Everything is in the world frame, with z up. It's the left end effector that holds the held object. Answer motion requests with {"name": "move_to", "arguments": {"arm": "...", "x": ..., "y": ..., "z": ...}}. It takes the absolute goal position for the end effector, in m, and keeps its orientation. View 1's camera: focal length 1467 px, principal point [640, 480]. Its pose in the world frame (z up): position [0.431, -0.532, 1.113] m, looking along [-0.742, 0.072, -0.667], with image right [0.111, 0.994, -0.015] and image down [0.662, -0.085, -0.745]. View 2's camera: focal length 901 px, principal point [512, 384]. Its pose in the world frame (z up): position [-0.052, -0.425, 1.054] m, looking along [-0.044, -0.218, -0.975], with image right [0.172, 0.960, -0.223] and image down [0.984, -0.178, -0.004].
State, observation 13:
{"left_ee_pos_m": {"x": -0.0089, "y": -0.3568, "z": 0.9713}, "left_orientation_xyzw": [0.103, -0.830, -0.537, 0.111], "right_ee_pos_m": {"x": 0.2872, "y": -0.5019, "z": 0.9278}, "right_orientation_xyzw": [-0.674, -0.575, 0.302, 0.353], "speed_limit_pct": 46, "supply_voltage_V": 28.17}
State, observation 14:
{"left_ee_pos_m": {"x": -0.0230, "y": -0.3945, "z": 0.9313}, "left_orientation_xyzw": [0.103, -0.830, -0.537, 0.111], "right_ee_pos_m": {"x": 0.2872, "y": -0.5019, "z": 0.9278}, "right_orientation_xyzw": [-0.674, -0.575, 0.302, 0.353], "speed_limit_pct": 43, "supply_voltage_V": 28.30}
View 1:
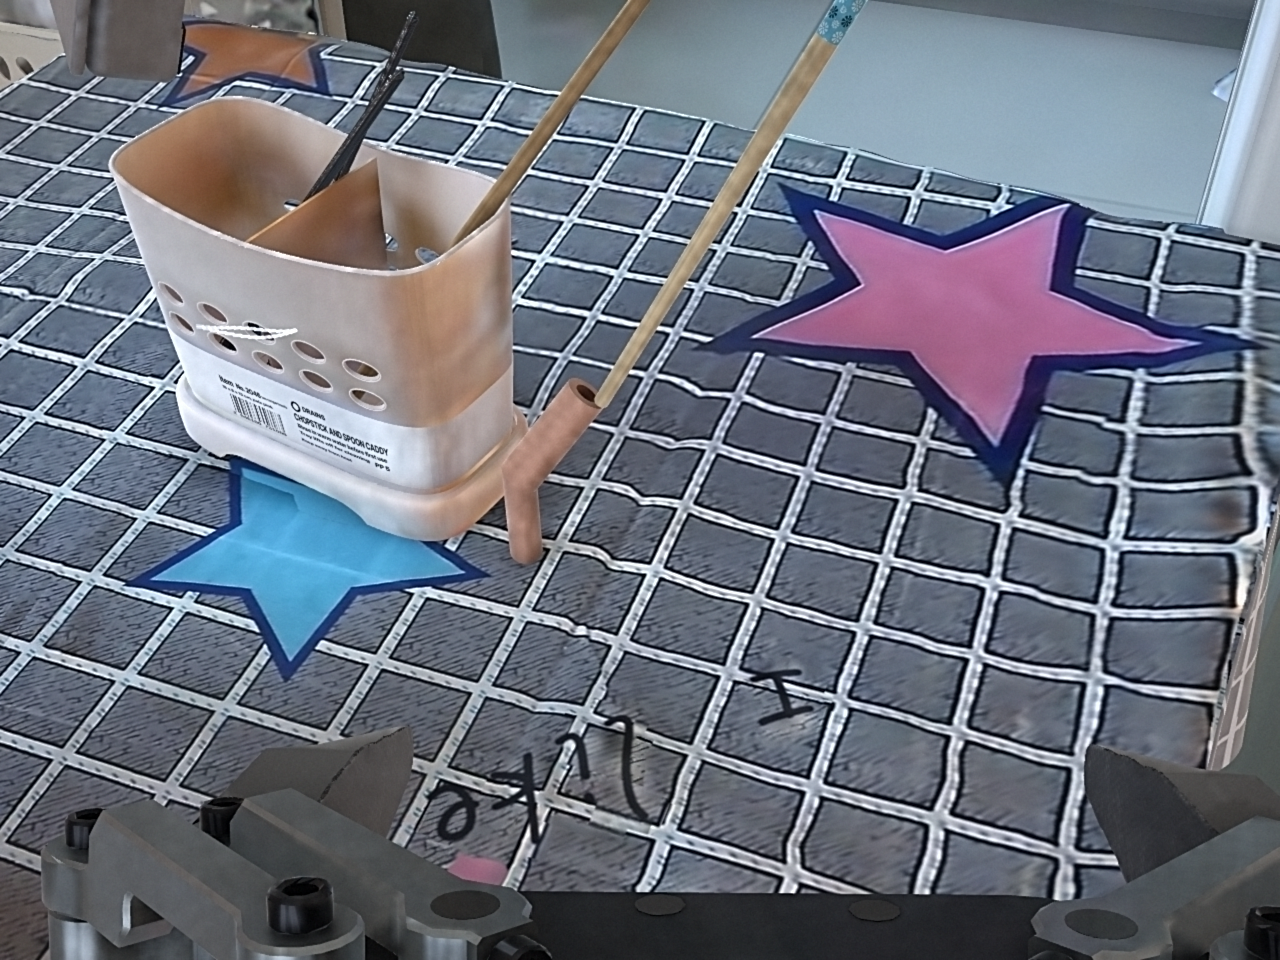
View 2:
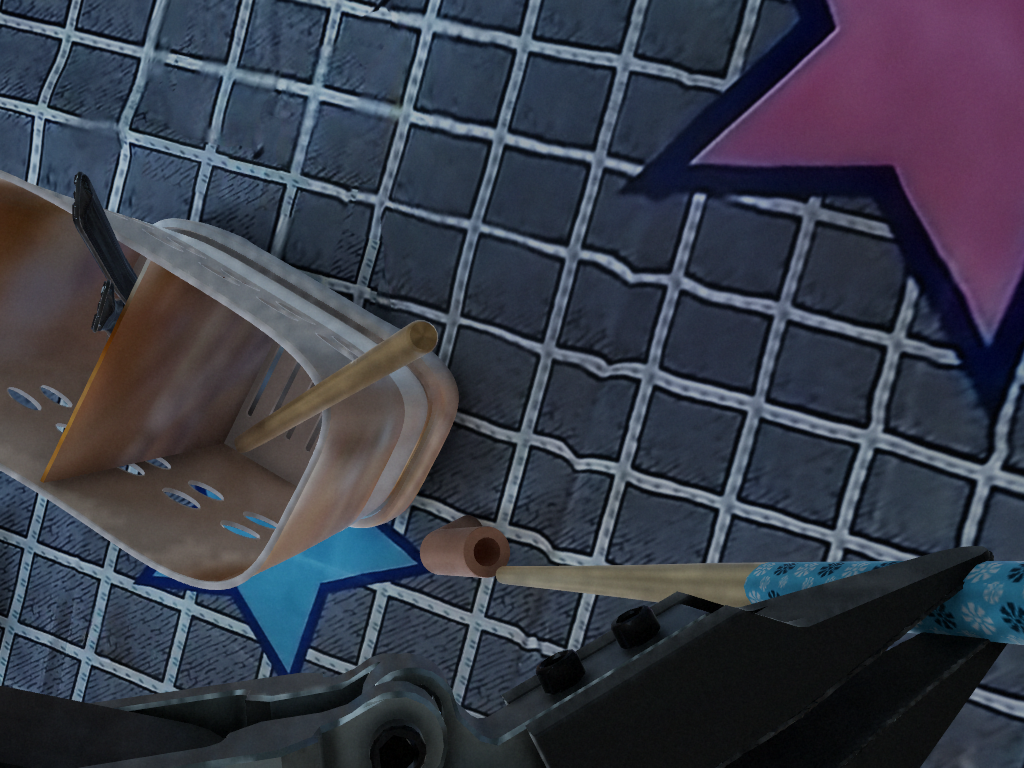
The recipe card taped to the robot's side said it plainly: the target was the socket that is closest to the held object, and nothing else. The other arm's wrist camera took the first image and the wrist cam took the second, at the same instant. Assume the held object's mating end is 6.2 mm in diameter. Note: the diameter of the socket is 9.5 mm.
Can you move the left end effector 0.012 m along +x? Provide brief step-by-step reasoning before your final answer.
Now at {"x": -0.0230, "y": -0.3945, "z": 0.9313}
Move by {"x": 0.0120, "y": 0.0000, "z": 0.0000}
x: -0.0230 + 0.0120 = -0.0110
y: -0.3945 + 0.0000 = -0.3945
z: 0.9313 + 0.0000 = 0.9313
=> {"name": "move_to", "arguments": {"arm": "left", "x": -0.0110, "y": -0.3945, "z": 0.9313}}
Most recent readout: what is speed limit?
43%
